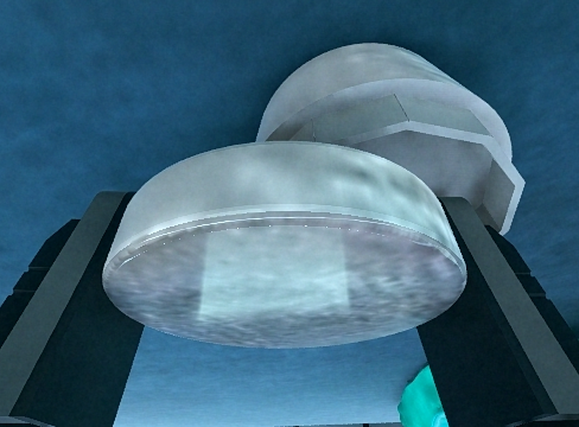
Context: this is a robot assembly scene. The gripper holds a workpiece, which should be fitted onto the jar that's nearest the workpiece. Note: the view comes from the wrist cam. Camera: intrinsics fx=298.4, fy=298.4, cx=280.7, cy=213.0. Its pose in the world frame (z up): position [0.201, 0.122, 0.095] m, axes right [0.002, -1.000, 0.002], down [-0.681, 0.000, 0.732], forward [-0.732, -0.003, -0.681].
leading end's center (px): (283, 252)
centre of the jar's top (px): (377, 235)
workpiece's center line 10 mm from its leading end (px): (284, 303)
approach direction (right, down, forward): [0.00, -0.73, 0.68]
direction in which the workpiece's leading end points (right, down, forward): [0.00, -0.81, 0.59]
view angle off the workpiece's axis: 61 deg
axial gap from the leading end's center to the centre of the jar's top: 3.2 mm
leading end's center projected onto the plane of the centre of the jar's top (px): (283, 239)
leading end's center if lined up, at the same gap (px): (381, 248)
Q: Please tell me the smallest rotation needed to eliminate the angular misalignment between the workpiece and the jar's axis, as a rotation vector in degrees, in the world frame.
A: [0, 7, 0]
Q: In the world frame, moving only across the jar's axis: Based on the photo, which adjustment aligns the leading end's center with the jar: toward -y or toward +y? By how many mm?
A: 18.6 mm -y
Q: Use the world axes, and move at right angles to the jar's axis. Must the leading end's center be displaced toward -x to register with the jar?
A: no
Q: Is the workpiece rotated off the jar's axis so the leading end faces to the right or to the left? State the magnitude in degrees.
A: 1 deg right
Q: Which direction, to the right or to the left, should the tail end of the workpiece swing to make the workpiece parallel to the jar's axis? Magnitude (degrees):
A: 1 deg right
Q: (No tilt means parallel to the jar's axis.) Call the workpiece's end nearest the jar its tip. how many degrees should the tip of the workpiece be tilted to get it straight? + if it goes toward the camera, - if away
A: -7°
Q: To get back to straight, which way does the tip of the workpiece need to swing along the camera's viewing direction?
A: Away from the camera
